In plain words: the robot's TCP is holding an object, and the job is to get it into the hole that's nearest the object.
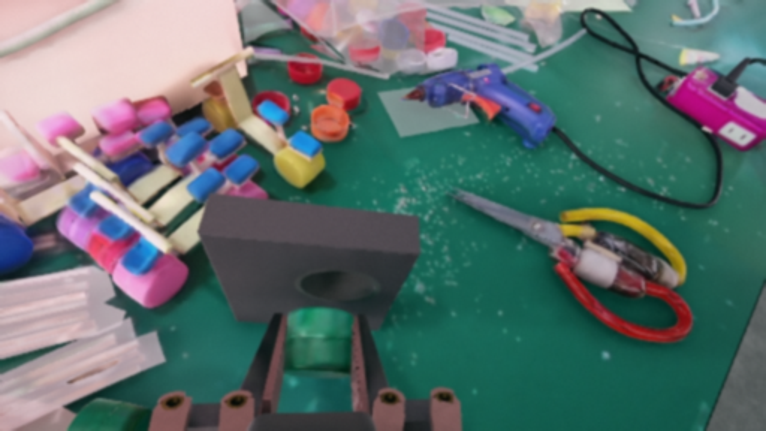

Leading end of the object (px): x=321, y=315
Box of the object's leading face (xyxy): [288, 306, 354, 322]
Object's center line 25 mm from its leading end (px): x=316, y=370
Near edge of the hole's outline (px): x=339, y=271
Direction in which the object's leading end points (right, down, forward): [0.02, -0.87, 0.49]
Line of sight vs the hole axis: 67 degrees
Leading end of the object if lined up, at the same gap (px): x=335, y=316
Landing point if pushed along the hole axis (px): x=324, y=285
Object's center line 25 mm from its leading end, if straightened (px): x=315, y=370

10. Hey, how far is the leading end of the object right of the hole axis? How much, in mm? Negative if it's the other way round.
-6.5

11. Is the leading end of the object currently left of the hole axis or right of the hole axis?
Left

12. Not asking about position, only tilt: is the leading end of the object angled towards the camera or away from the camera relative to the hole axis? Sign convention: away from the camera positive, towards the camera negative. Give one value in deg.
-4

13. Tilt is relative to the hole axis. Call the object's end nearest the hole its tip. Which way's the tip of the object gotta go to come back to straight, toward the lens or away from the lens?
Away
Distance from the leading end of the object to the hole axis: 6.5 mm
